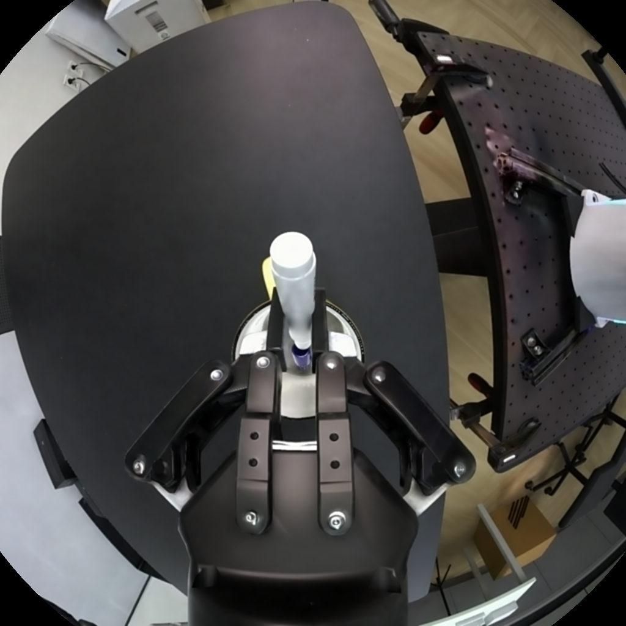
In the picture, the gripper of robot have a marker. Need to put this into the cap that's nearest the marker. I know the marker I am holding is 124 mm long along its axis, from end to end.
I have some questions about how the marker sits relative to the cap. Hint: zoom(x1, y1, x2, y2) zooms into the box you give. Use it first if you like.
zoom(230, 280, 340, 390)
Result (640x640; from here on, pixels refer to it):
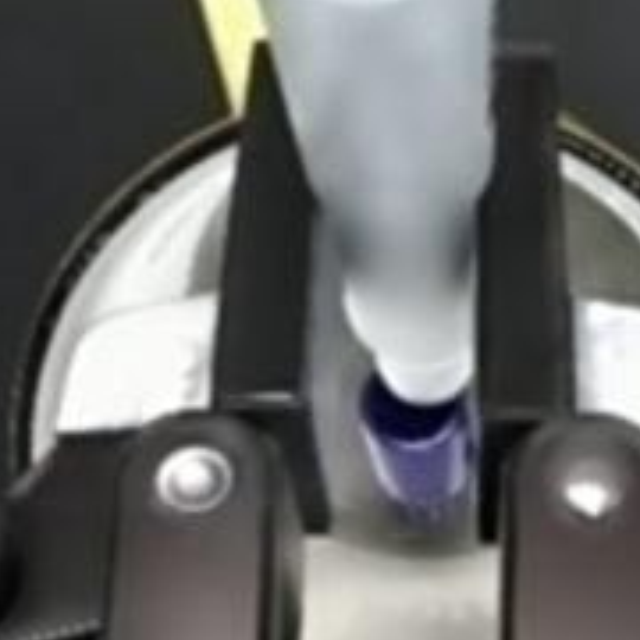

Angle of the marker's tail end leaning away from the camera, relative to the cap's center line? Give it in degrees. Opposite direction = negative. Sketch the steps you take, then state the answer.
Leading end at (425, 357)
50 mm back along its center line: (410, 241)
If it were straight, that would be at (395, 146)
The difference has a component of 90.7 px toward the camera
At about 9.15 px/mm, that's 90.7 / 9.15 = 9.9 mm
Its tail end leans asin(9.9 / 50) = 11° that way, so its leading end points away from the camera
Answer: -11

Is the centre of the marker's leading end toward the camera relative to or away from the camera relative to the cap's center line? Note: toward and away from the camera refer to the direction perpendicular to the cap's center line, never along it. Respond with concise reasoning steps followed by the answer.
Leading end at (425, 357), cap at (411, 402)
Gap along the axis ≈ 38.3 mm
Pushed straight in, it lands at (441, 462)
Its miss has a component of 64.1 px toward the camera
Scale that way ≈ 6.31 px/mm
Offset = 64.1 / 6.31 = 10.2 mm
Answer: Toward

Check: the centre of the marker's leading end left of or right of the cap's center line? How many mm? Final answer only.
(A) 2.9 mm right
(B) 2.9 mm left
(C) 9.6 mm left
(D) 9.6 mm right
A

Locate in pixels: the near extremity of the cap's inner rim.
(418, 443)

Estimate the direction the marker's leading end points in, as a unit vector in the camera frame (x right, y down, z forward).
[-0.01, 0.32, 0.95]

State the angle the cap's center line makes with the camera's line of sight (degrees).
22°
